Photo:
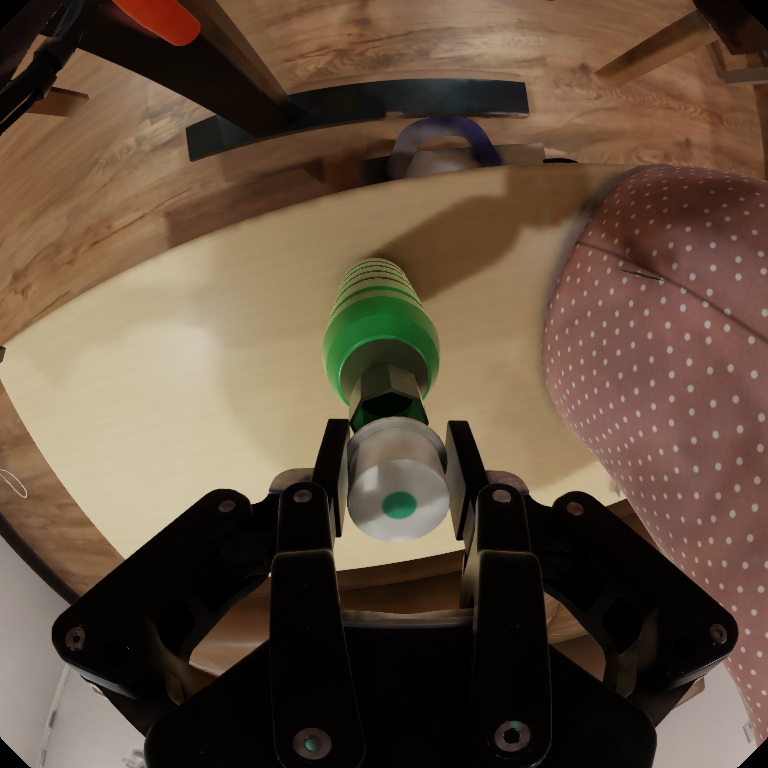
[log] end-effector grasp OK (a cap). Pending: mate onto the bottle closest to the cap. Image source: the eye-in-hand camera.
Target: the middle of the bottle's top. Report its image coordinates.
(389, 423)

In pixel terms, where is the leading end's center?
(394, 464)

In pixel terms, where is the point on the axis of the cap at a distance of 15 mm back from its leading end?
(397, 489)

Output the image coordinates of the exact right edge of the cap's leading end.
(447, 457)

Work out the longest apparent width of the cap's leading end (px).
104

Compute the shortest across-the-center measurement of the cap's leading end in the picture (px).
90

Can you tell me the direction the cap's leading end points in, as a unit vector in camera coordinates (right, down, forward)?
[-0.04, -0.31, 0.95]

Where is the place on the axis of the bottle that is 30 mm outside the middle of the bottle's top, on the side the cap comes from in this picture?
(395, 480)

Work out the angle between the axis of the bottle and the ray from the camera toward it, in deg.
34.4

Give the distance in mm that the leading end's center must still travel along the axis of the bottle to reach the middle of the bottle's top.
14.6 mm

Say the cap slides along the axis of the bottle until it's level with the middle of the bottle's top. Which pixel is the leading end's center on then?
(391, 438)

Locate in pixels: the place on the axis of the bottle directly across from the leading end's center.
(392, 448)

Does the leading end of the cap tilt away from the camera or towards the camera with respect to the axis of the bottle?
Away

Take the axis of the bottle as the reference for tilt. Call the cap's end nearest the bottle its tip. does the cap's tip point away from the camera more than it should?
yes

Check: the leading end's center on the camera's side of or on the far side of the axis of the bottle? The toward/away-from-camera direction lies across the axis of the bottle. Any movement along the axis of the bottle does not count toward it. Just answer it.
Far side

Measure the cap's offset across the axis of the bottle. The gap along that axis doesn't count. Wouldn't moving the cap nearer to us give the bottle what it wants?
Yes

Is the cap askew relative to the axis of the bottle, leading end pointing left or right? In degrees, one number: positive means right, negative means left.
0.1

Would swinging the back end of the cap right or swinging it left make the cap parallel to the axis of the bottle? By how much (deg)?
0.1° right
